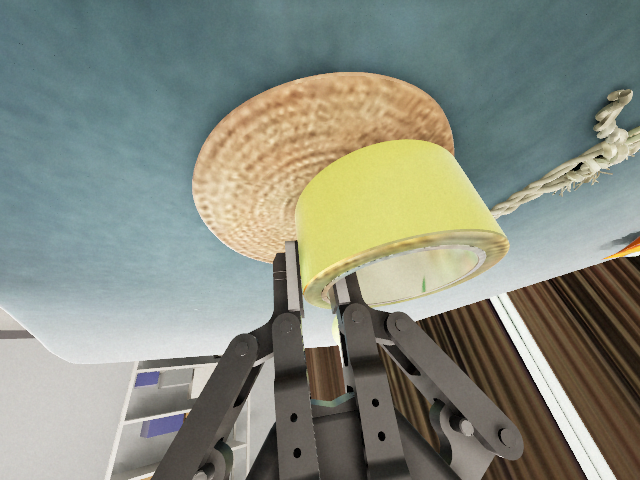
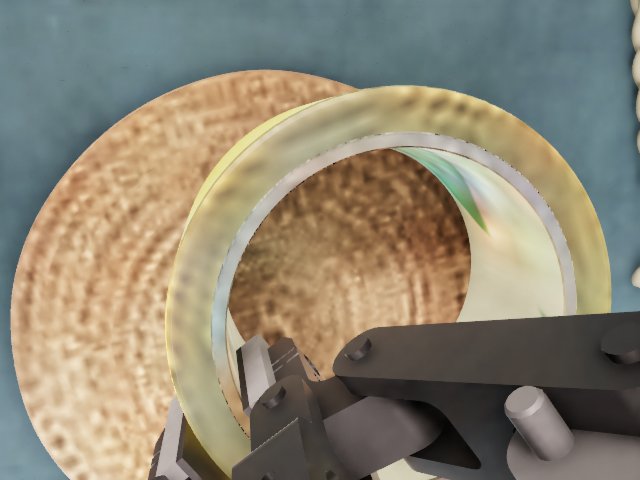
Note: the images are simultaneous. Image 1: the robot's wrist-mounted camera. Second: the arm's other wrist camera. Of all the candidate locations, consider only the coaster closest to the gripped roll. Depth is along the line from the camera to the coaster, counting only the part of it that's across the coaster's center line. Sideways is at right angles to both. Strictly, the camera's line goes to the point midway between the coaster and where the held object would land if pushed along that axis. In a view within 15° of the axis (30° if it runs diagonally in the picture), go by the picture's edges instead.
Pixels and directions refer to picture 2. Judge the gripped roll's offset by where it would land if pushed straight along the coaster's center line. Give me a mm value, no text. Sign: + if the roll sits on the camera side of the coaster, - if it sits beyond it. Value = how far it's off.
7
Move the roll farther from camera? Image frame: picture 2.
Yes
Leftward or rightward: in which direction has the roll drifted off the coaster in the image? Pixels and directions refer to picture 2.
Rightward
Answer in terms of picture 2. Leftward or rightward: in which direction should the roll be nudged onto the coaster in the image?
Leftward
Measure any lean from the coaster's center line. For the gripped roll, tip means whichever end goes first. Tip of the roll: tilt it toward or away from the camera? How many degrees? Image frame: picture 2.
Away, 2°
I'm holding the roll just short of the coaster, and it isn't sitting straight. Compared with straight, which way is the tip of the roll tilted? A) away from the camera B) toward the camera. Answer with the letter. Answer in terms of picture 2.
B
